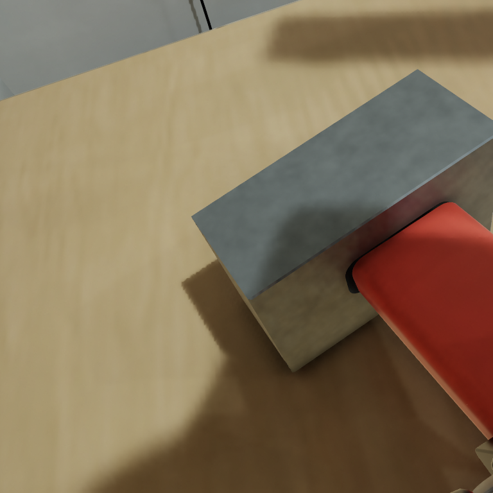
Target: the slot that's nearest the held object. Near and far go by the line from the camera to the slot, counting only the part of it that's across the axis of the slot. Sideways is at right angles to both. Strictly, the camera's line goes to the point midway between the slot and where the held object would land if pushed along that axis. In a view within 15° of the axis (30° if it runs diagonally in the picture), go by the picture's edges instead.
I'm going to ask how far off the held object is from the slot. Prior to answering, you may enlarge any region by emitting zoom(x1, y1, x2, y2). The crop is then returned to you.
zoom(253, 90, 493, 330)
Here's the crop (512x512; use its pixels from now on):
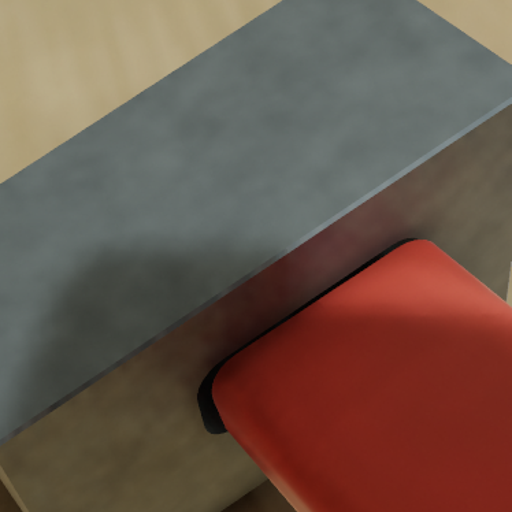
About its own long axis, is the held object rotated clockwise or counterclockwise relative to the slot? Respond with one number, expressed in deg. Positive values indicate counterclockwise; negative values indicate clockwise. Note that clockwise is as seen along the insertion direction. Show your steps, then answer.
Across its leading end, its midline runs from [217, 411] to [438, 265]
Matched to the slot, that would run from [216, 408] to [438, 269]
So it's rolled about 3° counterclockwise
=> 3
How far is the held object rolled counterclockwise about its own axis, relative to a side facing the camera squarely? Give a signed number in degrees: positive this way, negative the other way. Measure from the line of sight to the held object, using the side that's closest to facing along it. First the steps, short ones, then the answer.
Across its leading end, its midline runs from [217, 411] to [438, 265]
Square to the camera, that would run from [231, 429] to [428, 243]
So it's rolled about 17° clockwise
=> -17
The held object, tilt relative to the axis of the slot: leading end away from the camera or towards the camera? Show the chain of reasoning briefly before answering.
If it were straight, the held object would be seen about 64° from end-on
It's seen about 55° from end-on
Its rear end leans 64 - 55 = 9° towards the camera, so its leading end points away from the camera
=> Away
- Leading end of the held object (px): [328, 338]
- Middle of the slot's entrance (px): [312, 338]
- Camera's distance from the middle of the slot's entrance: 20.1 cm
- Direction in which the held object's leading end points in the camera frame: [-0.40, -0.58, 0.71]
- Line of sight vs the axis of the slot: 64 deg
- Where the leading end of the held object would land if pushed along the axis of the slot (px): [319, 330]
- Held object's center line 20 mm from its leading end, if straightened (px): [413, 423]
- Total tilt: 9 deg
